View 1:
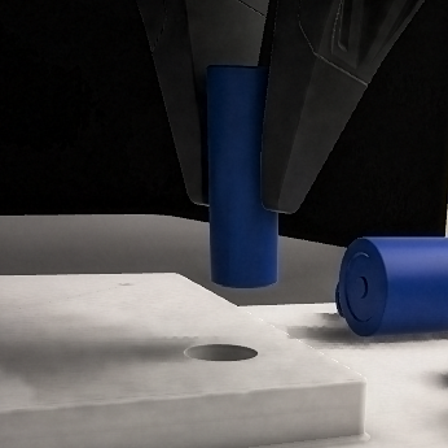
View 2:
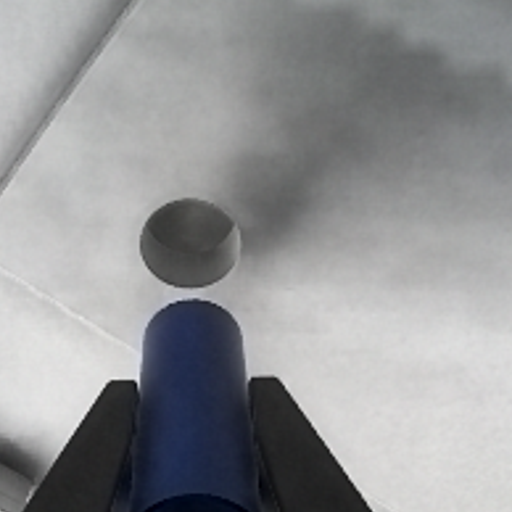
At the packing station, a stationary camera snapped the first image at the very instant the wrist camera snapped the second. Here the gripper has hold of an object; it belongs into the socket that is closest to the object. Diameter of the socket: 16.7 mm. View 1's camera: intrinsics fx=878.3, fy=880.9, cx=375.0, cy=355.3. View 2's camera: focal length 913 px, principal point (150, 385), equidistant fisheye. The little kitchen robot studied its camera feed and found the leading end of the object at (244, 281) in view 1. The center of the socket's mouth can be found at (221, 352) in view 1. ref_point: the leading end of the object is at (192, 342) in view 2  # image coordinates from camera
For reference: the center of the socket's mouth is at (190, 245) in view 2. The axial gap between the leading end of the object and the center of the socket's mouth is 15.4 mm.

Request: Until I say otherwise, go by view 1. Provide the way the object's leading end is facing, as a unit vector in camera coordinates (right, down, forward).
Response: [-0.03, 0.96, 0.28]

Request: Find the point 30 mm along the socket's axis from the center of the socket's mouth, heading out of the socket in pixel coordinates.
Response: (223, 222)

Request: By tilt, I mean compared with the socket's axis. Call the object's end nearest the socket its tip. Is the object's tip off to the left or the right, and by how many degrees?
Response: The right, 2°

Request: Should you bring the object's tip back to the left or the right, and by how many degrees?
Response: The left, 2°

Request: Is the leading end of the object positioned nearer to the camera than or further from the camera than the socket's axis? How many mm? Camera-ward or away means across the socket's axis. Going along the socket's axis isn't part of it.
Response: 8.4 mm further

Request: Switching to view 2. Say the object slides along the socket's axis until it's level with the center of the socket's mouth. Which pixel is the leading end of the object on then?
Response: (192, 295)

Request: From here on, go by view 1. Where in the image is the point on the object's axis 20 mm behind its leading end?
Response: (243, 197)

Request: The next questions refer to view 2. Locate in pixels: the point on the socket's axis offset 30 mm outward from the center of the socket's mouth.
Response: (190, 338)

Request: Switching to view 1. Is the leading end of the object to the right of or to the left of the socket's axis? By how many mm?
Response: 5.1 mm right

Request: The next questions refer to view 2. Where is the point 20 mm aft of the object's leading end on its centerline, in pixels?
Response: (193, 411)

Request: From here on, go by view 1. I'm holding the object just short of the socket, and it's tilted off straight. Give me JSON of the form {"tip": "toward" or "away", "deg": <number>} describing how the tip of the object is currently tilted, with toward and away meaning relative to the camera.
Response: {"tip": "away", "deg": 2}

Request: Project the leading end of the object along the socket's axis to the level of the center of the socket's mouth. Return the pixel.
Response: (243, 344)
